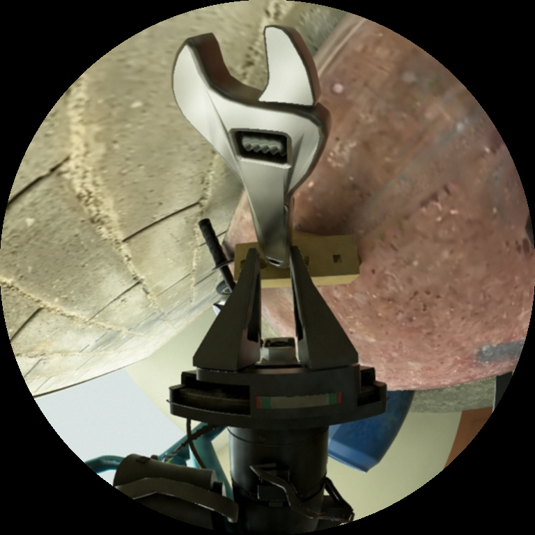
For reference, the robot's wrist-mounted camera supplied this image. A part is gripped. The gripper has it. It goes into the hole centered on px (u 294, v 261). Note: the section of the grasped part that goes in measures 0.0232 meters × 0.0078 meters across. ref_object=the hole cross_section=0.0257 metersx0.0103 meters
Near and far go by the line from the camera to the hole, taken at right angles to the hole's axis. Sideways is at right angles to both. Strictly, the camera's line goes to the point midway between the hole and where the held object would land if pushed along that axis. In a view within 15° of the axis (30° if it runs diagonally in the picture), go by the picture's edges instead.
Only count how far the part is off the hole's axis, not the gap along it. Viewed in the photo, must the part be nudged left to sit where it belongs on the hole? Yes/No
No
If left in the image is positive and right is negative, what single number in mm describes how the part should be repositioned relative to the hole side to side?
-15 mm
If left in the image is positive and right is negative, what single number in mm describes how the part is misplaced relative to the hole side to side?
+15 mm
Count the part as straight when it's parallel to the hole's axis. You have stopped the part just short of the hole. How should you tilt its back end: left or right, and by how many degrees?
Left, 8°
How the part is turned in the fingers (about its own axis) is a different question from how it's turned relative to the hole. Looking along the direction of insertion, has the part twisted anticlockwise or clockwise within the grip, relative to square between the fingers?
clockwise
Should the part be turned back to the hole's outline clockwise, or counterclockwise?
counterclockwise
